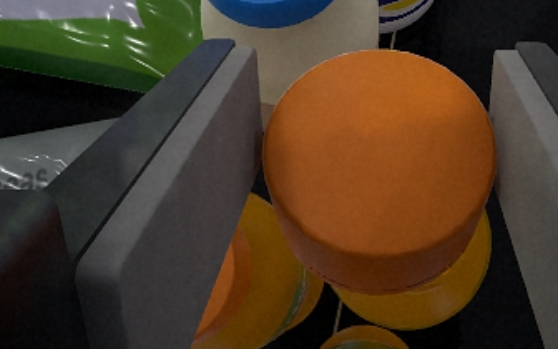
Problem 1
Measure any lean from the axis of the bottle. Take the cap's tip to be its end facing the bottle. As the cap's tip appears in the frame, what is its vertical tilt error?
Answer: Tip tilted down

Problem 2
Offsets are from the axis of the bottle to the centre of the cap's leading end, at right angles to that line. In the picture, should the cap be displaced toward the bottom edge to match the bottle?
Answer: Yes

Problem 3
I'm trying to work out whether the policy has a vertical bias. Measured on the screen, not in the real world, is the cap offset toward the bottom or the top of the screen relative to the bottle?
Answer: Top

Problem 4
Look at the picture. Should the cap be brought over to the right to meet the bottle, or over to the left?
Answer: right

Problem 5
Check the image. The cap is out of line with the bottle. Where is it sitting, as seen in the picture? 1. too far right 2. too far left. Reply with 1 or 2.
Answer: 2

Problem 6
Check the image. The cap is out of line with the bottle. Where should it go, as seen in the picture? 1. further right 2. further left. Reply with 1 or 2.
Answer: 1
